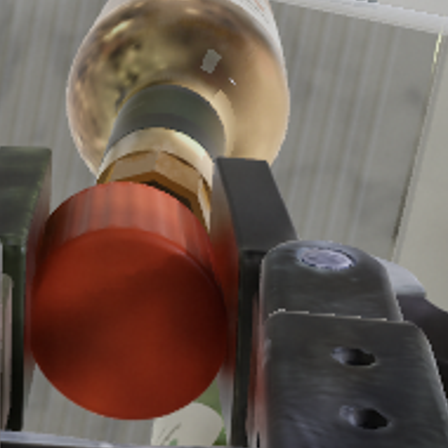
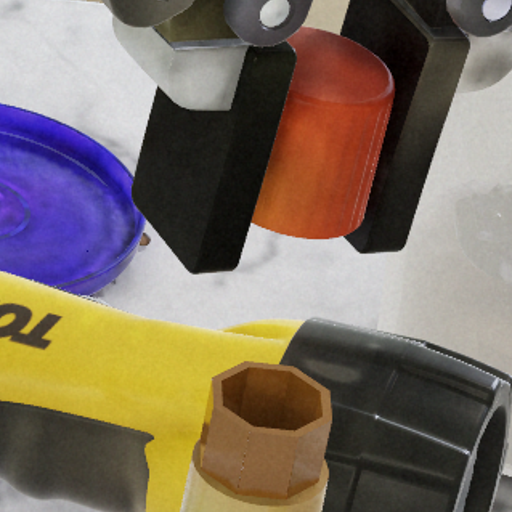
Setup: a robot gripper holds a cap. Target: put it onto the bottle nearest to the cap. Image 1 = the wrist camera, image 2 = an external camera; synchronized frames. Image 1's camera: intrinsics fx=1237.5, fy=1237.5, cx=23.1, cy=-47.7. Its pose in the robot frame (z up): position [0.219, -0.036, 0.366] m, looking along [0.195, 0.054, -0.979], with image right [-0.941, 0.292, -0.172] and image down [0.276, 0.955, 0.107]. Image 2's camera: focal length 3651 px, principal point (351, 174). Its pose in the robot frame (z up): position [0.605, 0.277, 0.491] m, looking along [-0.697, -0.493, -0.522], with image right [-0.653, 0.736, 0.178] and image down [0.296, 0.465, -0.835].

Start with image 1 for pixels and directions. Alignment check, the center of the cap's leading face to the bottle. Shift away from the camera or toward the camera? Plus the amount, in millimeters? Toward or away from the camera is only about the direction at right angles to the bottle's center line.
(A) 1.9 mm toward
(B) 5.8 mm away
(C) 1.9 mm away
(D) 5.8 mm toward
B
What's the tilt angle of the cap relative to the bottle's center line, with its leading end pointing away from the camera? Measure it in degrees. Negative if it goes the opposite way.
-1
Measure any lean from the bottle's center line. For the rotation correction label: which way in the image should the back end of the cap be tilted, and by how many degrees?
Left, 6°
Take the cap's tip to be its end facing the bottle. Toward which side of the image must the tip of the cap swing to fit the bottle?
Right
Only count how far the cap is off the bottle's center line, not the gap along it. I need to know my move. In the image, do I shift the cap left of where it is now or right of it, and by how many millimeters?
Right of it, 1.8 mm
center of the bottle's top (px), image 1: (147, 230)
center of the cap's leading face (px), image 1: (125, 267)
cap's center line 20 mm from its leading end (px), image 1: (127, 338)
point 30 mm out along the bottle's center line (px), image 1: (130, 307)
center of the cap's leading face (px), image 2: (285, 194)
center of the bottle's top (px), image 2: (271, 398)
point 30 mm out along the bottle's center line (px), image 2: (306, 229)
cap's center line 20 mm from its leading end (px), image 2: (323, 77)
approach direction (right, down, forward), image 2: [-0.18, 0.83, 0.52]
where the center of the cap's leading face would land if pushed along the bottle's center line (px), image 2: (248, 375)
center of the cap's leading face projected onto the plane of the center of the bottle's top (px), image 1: (144, 192)
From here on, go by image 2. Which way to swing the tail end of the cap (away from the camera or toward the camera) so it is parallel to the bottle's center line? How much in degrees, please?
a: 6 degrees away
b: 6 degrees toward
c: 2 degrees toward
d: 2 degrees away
c
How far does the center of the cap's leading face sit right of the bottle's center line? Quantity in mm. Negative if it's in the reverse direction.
-4.1
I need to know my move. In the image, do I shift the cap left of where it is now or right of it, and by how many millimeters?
Right of it, 4.1 mm
